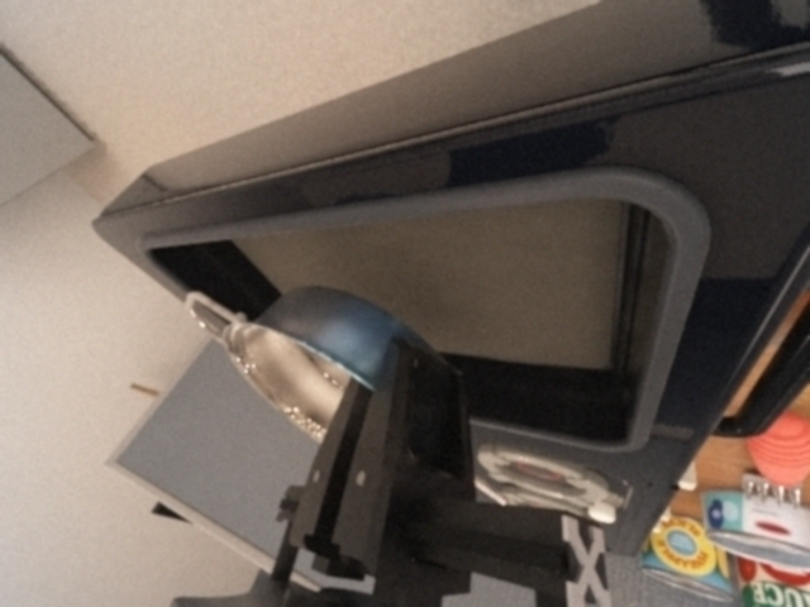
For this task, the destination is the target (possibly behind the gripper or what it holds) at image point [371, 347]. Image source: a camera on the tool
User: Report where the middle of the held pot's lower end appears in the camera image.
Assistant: (369, 362)
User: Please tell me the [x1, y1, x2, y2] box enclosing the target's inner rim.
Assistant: [133, 186, 691, 453]
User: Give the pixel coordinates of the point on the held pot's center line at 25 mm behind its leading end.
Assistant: (335, 410)
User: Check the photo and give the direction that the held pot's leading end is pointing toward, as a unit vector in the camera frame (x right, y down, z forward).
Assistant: [0.48, -0.66, 0.59]
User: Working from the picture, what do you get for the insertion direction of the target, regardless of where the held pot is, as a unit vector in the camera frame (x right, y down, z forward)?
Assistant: [0.34, -0.77, 0.54]
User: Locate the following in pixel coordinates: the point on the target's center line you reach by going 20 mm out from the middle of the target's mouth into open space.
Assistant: (354, 385)
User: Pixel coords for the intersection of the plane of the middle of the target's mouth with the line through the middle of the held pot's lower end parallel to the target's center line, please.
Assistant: (378, 343)
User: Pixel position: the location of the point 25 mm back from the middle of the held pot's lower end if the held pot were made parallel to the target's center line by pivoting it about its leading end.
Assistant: (344, 416)
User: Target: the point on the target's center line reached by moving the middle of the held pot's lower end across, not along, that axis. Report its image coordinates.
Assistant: (362, 366)
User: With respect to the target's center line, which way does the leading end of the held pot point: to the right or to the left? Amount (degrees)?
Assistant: Right, 9.9°
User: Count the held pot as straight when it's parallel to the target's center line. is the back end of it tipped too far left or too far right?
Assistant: left
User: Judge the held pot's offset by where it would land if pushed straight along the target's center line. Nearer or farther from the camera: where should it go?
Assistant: farther
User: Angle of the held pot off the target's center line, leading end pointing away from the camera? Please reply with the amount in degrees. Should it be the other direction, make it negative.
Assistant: 3.5
